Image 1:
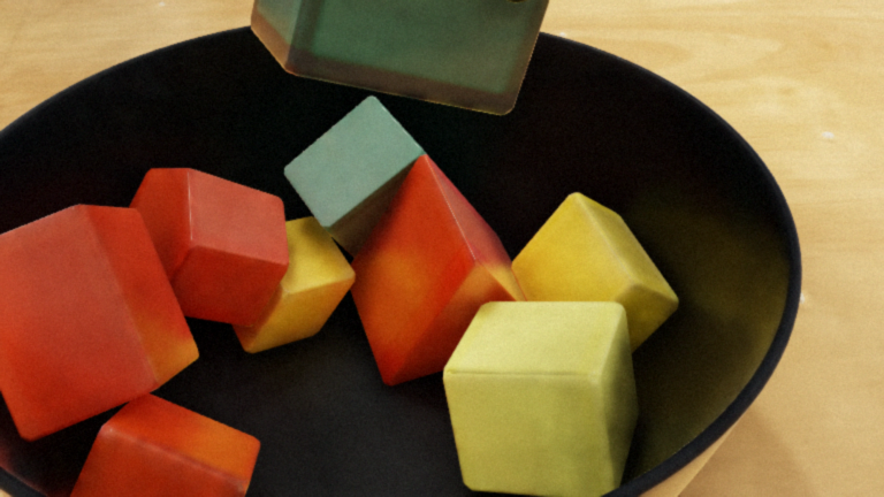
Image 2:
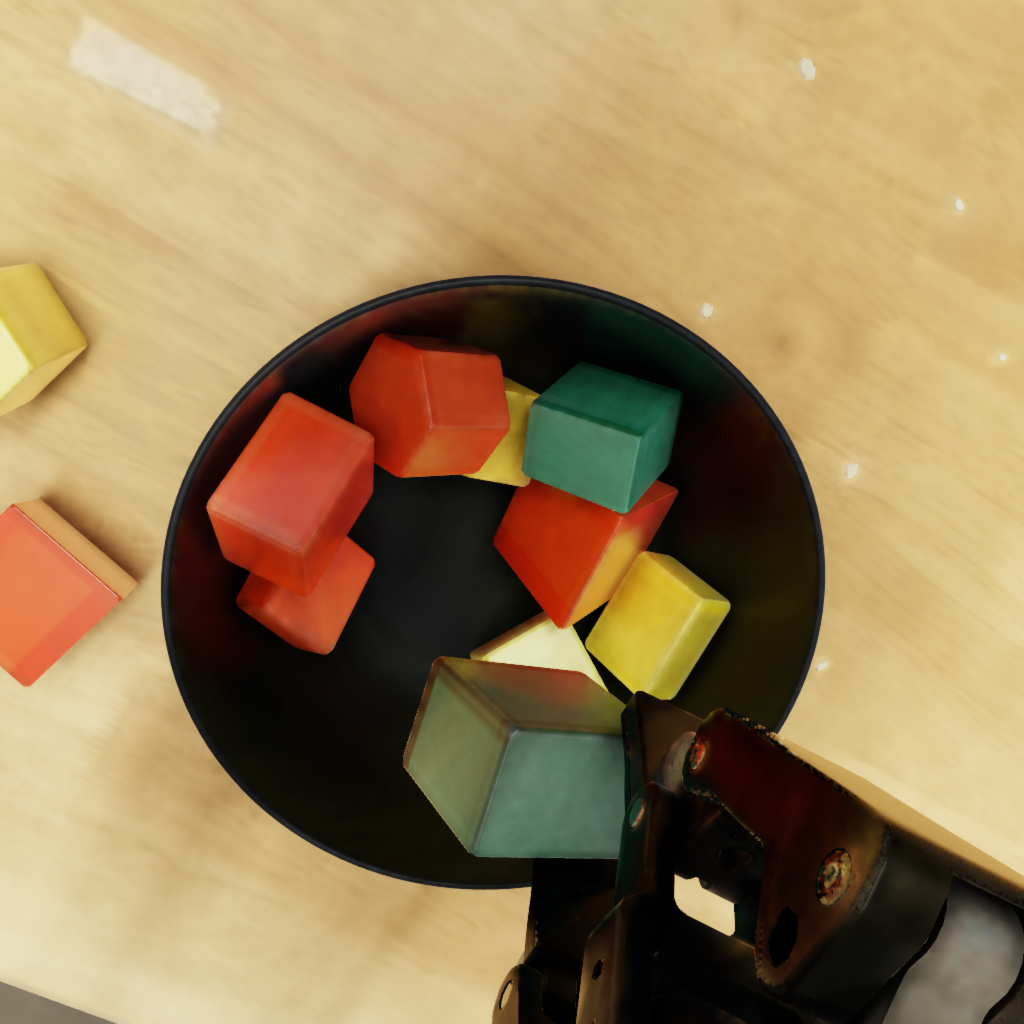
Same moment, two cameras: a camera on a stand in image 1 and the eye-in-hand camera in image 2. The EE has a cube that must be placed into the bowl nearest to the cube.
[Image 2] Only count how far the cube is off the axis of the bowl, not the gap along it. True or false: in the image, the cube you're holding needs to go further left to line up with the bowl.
False
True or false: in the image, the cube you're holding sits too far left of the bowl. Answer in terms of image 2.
True
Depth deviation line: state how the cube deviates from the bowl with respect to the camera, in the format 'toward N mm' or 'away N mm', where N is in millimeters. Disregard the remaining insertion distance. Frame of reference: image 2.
away 11.0 mm
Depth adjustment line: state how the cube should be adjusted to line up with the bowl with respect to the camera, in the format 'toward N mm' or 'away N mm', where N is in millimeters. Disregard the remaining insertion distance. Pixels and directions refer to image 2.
toward 11.0 mm
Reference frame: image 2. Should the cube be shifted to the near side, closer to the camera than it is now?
Yes
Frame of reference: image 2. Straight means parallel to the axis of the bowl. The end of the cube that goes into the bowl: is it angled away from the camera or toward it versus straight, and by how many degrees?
Toward the camera, 3.0°
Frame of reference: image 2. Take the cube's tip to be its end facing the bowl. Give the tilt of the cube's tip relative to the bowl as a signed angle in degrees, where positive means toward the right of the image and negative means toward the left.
-22.9°
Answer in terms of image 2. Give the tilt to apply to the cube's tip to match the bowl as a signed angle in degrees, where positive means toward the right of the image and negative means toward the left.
+22.9°
